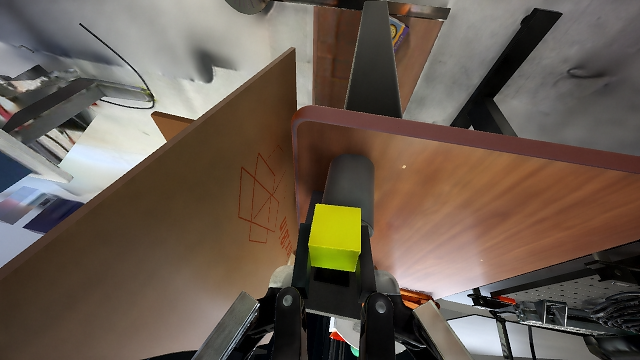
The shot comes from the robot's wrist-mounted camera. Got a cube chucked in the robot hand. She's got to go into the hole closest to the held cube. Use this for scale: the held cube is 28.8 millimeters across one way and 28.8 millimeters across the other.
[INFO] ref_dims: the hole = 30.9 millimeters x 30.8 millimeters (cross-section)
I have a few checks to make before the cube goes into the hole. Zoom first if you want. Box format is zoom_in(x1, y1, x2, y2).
zoom_in(270, 200, 380, 310)
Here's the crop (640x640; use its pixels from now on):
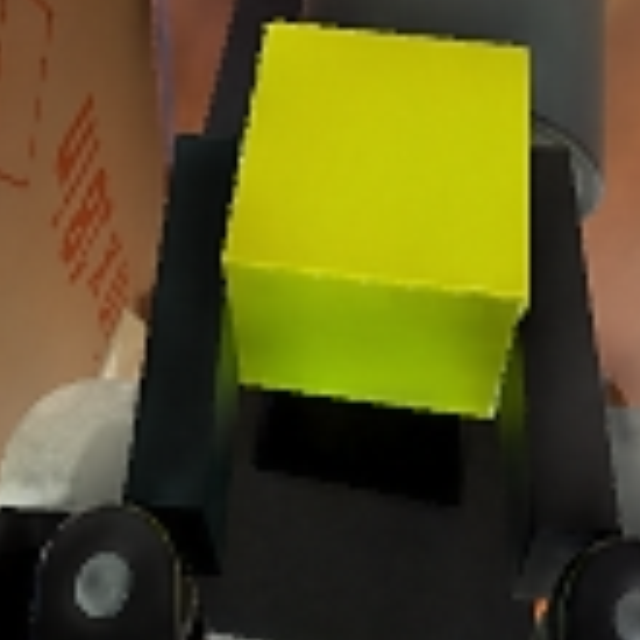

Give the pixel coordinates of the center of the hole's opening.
[368, 376]

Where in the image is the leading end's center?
[375, 280]

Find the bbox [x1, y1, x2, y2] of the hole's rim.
[249, 262, 478, 507]

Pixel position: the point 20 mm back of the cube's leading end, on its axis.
[382, 196]

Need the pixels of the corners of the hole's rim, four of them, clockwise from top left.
[287, 262], [478, 294], [460, 507], [249, 466]

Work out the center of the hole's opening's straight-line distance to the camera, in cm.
19.4 cm

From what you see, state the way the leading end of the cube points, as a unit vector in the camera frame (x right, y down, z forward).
[0.02, 0.69, 0.72]

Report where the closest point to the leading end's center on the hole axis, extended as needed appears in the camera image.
[379, 258]

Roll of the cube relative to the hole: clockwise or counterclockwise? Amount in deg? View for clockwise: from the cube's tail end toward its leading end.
2.4° counterclockwise

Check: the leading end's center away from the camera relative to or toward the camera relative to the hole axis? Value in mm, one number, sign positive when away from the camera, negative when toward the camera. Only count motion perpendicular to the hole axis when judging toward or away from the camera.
-2.8

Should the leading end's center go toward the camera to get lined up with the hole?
no

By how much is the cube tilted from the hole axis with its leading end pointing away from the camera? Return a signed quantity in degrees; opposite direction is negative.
-4.9

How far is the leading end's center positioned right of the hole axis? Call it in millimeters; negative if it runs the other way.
-0.2
